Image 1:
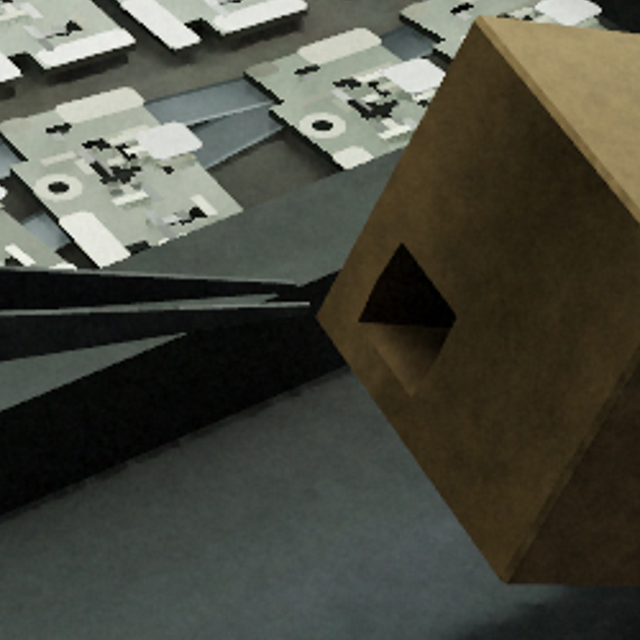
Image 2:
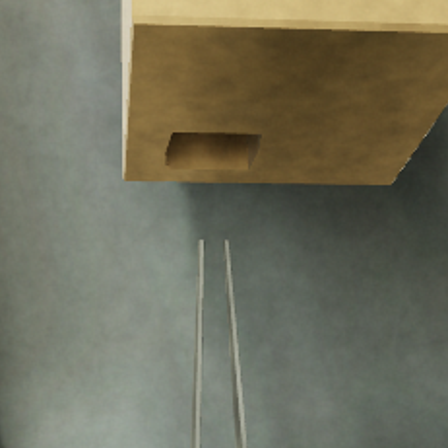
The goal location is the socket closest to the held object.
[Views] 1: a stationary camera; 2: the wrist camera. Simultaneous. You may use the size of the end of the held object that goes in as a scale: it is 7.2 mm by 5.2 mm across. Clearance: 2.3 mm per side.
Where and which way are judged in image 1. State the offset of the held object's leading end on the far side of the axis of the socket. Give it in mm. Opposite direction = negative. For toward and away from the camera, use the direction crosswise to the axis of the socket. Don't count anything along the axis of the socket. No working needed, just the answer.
-0.6
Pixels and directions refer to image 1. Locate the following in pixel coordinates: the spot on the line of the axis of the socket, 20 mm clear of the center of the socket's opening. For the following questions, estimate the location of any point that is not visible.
(230, 308)
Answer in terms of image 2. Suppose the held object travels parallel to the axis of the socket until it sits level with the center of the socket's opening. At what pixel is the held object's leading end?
(210, 146)
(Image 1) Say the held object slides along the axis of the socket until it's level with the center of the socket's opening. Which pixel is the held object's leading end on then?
(411, 304)
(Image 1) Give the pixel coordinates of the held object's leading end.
(301, 297)
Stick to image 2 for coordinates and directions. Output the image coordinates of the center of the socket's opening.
(212, 152)
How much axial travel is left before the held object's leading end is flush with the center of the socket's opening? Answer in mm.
12.6 mm
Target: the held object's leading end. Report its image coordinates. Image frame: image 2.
(213, 240)
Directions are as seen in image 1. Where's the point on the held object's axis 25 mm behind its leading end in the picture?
(58, 309)
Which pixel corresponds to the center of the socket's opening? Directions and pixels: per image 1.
(406, 319)
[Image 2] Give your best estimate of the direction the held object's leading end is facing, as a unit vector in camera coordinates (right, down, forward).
[-0.01, -0.99, 0.15]
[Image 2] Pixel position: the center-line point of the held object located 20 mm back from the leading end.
(217, 406)
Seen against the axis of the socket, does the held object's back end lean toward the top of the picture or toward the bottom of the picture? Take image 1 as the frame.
Down
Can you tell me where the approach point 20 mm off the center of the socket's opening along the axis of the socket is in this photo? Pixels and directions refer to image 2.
(217, 302)
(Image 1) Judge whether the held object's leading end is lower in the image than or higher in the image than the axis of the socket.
Higher
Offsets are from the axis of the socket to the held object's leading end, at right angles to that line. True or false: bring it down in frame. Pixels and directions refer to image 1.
True
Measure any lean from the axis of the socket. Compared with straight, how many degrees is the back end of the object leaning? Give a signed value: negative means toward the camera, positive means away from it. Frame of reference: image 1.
+4°
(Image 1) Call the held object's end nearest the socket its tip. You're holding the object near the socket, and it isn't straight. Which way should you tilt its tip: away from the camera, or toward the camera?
away
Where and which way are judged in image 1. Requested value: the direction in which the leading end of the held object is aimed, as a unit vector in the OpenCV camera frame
[0.86, -0.05, 0.51]
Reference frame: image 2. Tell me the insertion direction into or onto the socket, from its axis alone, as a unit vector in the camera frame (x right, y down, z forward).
[-0.02, -0.96, 0.27]
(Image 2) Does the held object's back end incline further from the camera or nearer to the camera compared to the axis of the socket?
Further
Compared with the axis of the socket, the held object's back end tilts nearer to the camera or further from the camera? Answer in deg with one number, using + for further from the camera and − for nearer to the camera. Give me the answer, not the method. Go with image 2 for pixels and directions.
7
